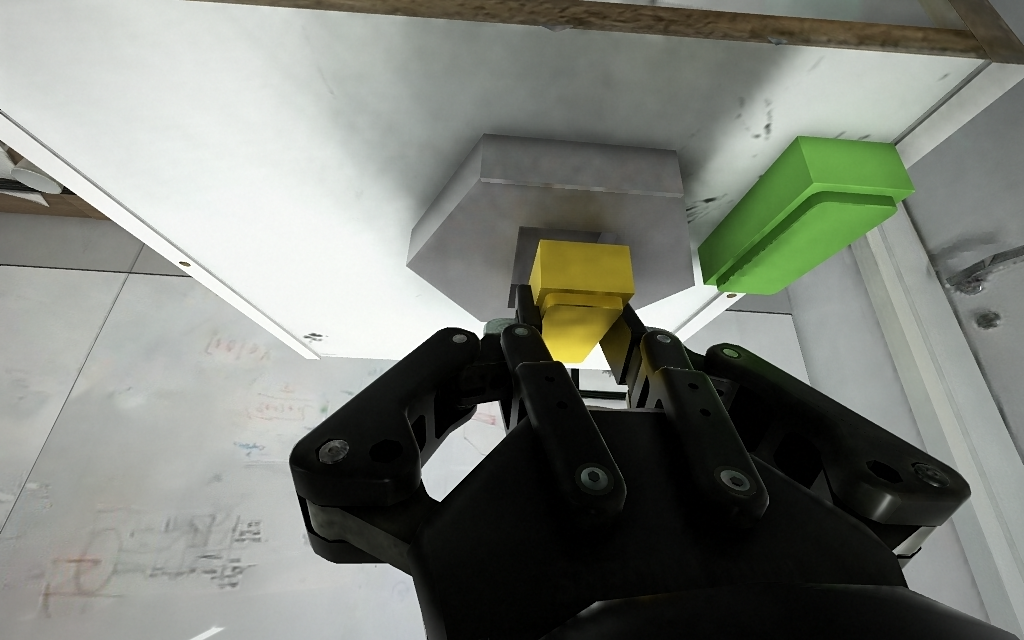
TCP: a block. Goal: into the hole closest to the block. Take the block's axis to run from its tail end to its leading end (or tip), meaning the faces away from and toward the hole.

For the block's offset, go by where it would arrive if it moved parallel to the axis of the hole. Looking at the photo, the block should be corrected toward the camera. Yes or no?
No

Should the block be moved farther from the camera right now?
Yes

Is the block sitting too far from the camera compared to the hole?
No

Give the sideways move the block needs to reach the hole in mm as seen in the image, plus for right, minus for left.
-5 mm
